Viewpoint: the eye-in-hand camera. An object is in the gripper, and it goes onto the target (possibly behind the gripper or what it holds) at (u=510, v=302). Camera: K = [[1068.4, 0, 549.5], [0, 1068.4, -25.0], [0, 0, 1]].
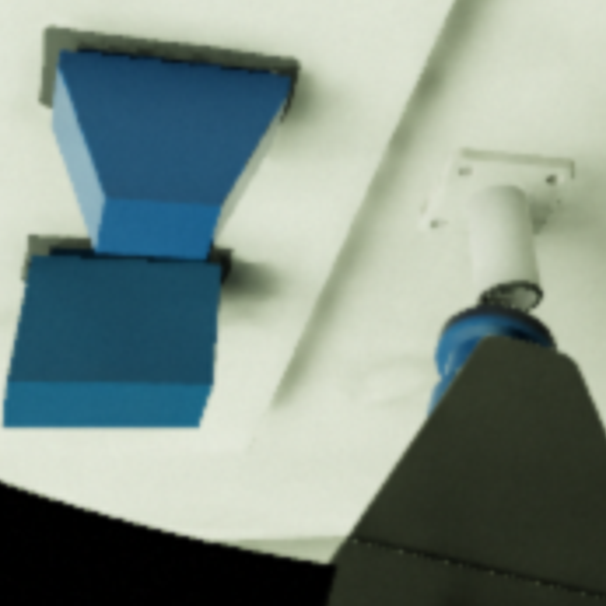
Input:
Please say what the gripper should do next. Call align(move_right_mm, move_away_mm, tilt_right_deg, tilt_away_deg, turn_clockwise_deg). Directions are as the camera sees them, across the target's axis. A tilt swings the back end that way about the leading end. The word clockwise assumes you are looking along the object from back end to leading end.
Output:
align(2.2, 2.8, 13, 19, 0)
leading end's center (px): (498,345)
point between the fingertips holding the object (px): (497,389)
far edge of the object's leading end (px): (499,387)
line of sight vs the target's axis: 62.6°
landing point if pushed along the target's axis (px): (491,294)
